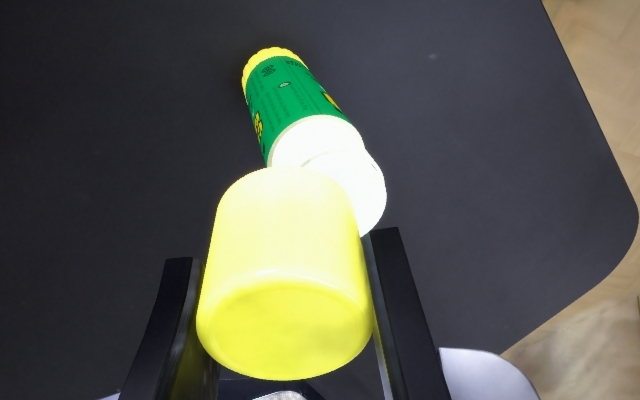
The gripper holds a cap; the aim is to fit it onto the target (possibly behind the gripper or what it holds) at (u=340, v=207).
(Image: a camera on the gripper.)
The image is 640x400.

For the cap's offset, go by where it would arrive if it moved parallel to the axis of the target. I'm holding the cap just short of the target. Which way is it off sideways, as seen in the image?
Left.
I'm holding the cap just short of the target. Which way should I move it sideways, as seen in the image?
Right.
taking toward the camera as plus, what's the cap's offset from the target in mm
+7.4 mm
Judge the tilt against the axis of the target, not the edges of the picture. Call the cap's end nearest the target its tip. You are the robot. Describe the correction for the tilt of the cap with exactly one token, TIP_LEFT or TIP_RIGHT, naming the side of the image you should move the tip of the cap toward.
TIP_LEFT
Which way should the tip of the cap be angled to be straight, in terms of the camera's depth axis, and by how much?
Away from the camera, 3°
